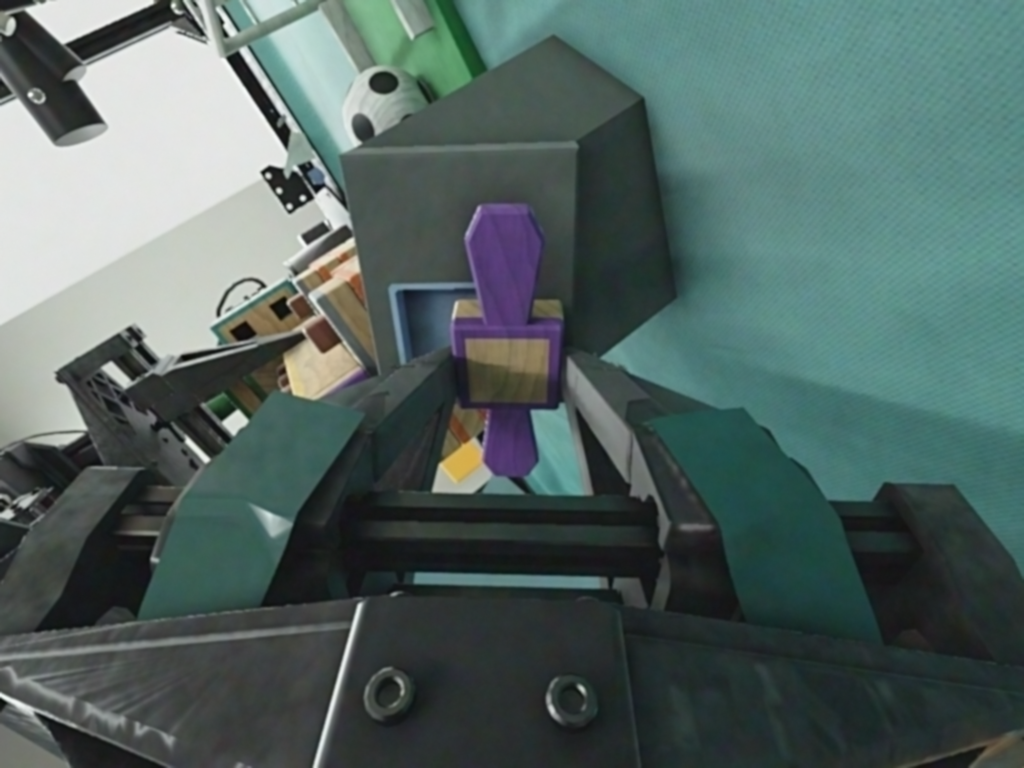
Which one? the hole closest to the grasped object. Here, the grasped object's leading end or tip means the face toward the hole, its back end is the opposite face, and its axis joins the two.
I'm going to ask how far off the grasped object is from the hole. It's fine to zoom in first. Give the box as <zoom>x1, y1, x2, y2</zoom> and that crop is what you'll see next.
<zoom>280, 150, 640, 510</zoom>
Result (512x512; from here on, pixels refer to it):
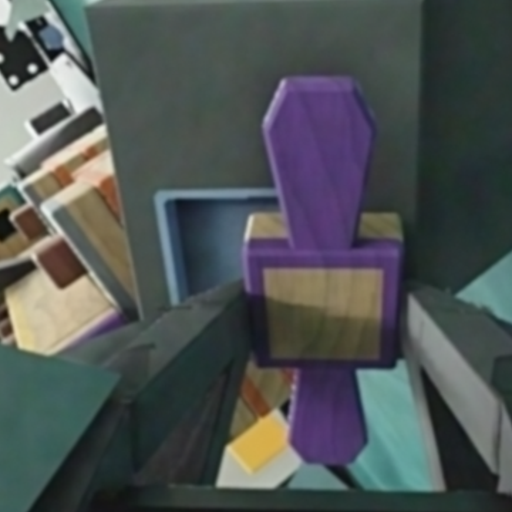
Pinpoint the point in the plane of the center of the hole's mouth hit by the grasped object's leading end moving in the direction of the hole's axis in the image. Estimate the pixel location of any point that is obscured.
(327, 263)
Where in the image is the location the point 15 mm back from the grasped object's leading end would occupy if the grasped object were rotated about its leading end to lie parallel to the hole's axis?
(324, 305)
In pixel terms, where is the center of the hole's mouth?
(247, 267)
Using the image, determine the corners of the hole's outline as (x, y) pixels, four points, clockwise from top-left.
(162, 198), (318, 195), (324, 330), (183, 332)
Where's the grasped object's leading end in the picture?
(326, 272)
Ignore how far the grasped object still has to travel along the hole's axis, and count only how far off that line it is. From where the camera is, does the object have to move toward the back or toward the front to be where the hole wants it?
back
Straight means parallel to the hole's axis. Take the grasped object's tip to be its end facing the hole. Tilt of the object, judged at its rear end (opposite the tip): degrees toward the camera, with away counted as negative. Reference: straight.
-8°
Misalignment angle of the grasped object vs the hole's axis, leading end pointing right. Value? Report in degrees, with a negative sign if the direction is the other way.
-2
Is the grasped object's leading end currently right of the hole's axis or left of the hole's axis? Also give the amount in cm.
Right, 1.8 cm
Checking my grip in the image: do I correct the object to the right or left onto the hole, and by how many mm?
Left, 18 mm
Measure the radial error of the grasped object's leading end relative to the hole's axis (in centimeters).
1.8 cm
